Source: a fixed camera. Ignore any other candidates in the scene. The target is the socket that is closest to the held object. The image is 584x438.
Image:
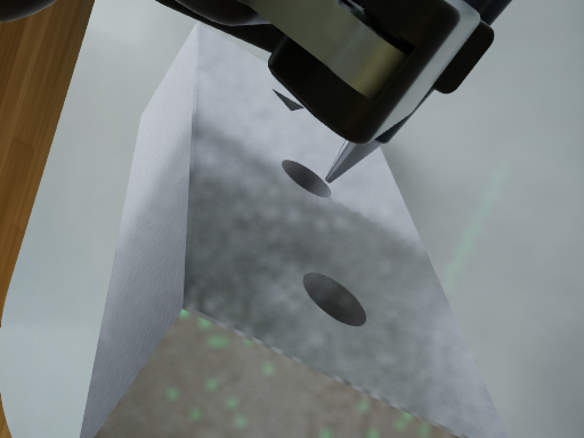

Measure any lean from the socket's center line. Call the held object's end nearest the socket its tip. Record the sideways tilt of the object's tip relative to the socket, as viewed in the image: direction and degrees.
Left, 5°

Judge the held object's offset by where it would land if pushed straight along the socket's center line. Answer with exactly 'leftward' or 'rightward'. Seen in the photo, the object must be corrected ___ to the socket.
leftward

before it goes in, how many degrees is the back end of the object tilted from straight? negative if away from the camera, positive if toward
-6°

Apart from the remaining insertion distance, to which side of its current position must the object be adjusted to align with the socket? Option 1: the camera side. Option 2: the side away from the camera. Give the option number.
2

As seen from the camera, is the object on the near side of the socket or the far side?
near

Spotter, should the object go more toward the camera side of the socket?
No
